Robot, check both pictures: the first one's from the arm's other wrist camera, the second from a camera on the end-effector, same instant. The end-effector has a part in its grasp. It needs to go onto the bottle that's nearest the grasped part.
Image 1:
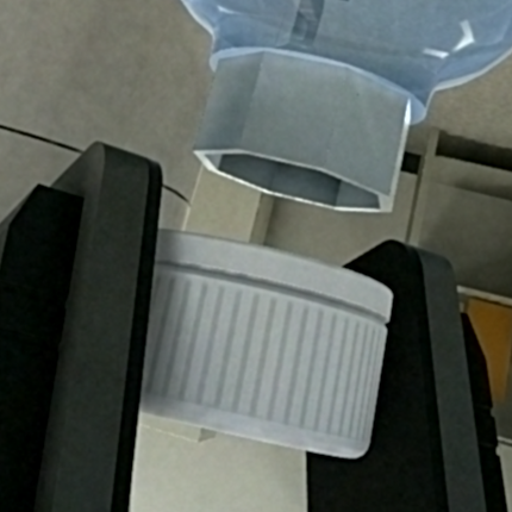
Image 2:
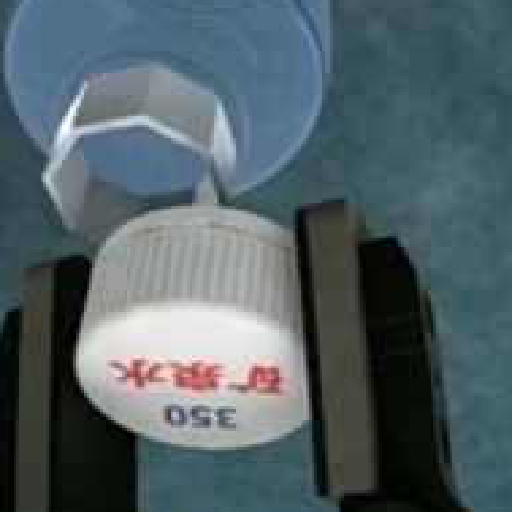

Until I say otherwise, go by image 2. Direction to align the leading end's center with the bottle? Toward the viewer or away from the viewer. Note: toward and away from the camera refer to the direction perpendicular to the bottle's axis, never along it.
toward

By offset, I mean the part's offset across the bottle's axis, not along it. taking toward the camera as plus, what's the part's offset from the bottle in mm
-4.3 mm

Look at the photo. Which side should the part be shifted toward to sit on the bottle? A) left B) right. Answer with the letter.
A

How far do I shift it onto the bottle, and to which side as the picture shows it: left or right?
12.9 mm to the left

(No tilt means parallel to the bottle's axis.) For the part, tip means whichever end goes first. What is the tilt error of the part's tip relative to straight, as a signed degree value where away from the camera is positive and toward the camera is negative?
-3°

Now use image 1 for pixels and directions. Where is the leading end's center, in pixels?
(248, 263)

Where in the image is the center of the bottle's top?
(293, 182)

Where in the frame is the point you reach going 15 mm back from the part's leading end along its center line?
(219, 406)

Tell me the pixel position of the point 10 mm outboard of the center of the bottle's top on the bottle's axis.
(274, 259)

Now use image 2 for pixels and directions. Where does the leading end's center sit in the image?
(210, 288)

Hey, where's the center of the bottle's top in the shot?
(135, 191)

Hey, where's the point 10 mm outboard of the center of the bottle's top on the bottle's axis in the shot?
(124, 238)

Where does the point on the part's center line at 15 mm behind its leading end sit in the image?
(199, 377)

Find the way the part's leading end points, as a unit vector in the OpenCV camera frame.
[0.10, -0.79, 0.60]

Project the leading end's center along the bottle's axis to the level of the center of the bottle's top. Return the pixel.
(217, 227)

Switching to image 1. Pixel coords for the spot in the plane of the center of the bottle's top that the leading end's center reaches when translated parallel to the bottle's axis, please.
(275, 156)

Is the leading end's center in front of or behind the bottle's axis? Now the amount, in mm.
in front, 13.3 mm

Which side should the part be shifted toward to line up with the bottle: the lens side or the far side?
the far side

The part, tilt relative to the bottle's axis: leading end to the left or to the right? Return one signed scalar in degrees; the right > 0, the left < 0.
-3

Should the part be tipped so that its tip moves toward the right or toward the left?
Its tip should move toward the right.
